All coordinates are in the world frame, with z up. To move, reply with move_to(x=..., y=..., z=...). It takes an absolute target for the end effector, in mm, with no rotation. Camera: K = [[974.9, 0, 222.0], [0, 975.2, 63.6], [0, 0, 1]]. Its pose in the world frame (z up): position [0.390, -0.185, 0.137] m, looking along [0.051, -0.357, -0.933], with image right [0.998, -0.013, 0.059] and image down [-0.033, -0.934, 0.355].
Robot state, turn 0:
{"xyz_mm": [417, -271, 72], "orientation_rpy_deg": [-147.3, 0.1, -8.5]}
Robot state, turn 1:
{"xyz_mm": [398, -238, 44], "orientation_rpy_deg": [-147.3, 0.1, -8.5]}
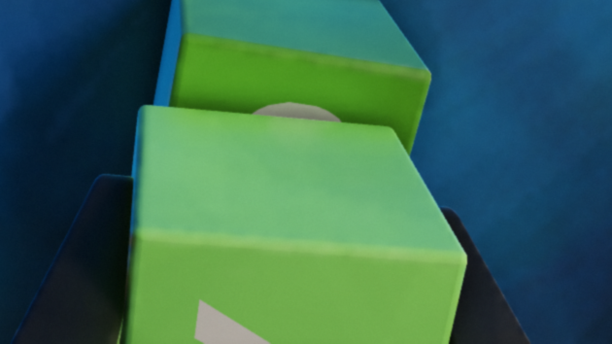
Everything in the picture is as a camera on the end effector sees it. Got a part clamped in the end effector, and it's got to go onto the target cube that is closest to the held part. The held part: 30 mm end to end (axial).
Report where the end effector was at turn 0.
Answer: [417, -271, 72]
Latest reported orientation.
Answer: [-147.3, 0.1, -8.5]
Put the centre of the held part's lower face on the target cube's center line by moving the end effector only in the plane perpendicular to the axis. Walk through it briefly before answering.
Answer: Now at [398, -238, 44]
Move by [4, 7, 0]
x: 398 + 4 = 402
y: -238 + 7 = -231
z: 44 + 0 = 44
So: move_to(x=402, y=-231, z=44)
